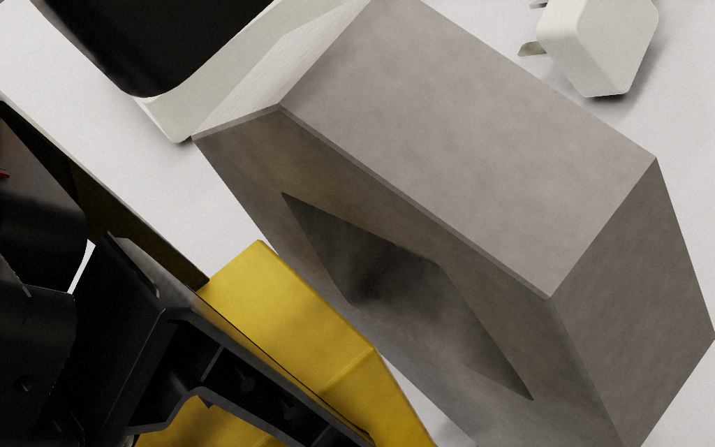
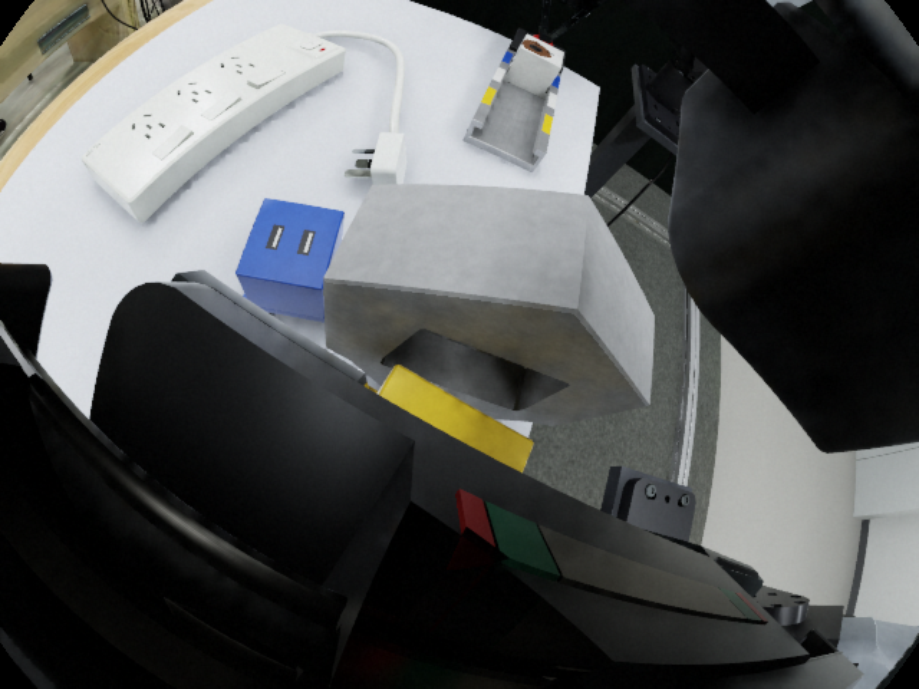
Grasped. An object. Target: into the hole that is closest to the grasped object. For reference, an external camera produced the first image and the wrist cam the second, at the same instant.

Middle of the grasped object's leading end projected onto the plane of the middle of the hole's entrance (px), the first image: (394, 299)
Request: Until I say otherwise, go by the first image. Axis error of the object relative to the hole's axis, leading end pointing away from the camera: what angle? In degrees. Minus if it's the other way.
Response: -5
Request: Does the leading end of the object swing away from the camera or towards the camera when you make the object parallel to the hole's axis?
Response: Away
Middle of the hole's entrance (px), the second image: (471, 376)
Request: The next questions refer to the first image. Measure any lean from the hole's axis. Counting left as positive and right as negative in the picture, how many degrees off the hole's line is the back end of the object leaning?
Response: 10°
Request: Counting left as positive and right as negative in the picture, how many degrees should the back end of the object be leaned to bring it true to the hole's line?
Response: -10°
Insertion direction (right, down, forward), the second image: [0.25, -0.89, 0.37]
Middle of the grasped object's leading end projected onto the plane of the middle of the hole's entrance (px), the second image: (456, 376)
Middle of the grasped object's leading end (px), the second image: (445, 416)
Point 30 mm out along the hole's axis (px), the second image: (447, 469)
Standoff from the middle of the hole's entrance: 14 mm
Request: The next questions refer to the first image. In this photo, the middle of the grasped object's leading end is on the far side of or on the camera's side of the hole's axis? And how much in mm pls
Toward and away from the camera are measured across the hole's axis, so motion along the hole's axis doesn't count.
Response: 6 mm to the far side
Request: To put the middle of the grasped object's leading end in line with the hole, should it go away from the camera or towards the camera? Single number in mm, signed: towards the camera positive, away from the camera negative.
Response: +6
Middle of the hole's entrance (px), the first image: (397, 291)
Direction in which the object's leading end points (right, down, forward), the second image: [0.41, -0.79, 0.45]
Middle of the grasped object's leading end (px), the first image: (354, 350)
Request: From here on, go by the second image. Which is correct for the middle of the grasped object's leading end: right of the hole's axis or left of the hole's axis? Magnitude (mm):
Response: 5 mm left
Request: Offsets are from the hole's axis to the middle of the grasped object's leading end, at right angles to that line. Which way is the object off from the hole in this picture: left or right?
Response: left
